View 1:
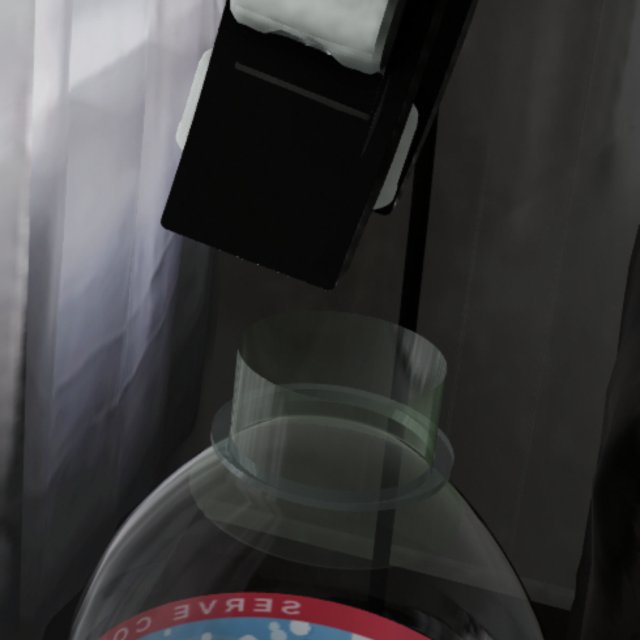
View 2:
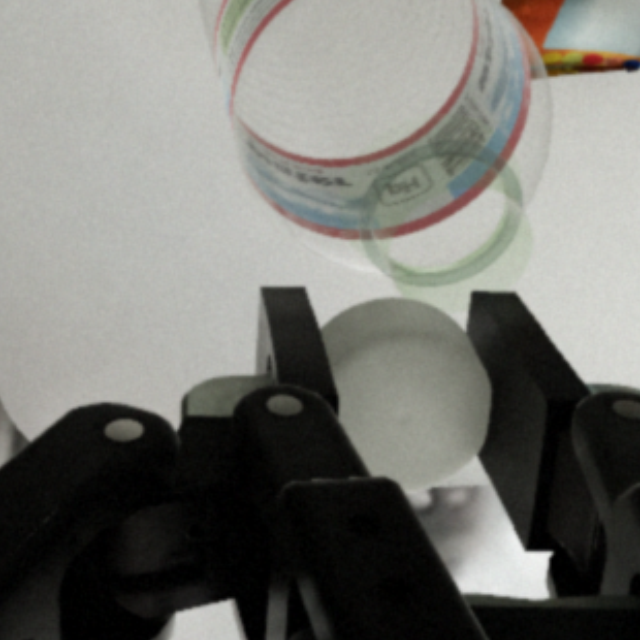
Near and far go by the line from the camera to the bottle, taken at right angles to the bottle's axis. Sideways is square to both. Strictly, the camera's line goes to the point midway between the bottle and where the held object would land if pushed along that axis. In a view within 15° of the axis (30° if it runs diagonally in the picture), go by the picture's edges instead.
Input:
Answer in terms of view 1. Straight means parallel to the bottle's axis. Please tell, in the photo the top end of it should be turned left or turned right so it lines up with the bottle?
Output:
left

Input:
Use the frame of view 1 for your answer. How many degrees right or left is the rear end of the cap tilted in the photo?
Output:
11.3° right.

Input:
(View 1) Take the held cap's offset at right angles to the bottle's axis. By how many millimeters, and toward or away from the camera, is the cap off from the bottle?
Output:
16.6 mm away from the camera.

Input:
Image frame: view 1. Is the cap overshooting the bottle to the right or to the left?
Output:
left

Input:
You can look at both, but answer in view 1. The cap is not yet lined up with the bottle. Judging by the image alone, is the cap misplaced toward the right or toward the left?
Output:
Toward the left

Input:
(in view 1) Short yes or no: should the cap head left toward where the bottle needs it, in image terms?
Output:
No
